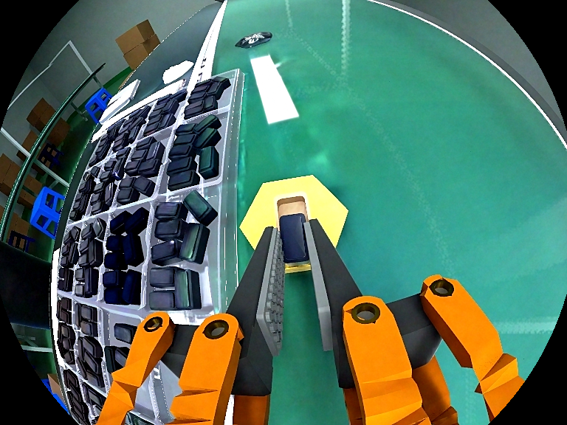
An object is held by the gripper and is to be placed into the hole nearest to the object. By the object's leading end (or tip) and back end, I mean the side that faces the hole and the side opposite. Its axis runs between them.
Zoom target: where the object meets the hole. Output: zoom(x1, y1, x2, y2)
zoom(230, 150, 420, 340)
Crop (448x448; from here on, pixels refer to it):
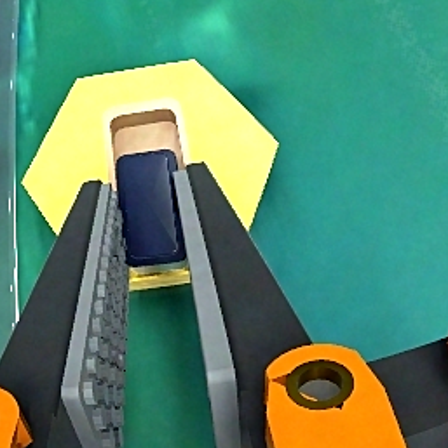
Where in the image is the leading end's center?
x=155, y=218
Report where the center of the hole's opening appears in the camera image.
x=148, y=162
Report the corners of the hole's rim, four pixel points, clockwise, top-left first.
x=108, y=117, x=174, y=106, x=192, y=213, x=120, y=224
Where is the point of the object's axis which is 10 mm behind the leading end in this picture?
x=150, y=207
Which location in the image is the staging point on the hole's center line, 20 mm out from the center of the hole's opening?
x=139, y=128
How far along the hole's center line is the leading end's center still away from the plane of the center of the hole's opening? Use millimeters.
1 mm
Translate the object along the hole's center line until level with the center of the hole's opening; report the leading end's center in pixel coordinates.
x=155, y=220
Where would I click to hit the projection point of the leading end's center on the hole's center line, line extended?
x=148, y=160
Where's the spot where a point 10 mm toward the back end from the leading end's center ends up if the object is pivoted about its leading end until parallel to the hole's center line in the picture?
x=151, y=206
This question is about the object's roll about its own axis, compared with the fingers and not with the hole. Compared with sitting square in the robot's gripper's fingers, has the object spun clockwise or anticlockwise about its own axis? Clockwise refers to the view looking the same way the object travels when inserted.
clockwise
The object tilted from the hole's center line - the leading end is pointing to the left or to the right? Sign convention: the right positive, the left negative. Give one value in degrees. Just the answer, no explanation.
1
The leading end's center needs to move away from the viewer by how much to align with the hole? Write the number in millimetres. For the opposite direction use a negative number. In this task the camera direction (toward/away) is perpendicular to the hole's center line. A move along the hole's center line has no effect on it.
16
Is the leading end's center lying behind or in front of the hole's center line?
in front
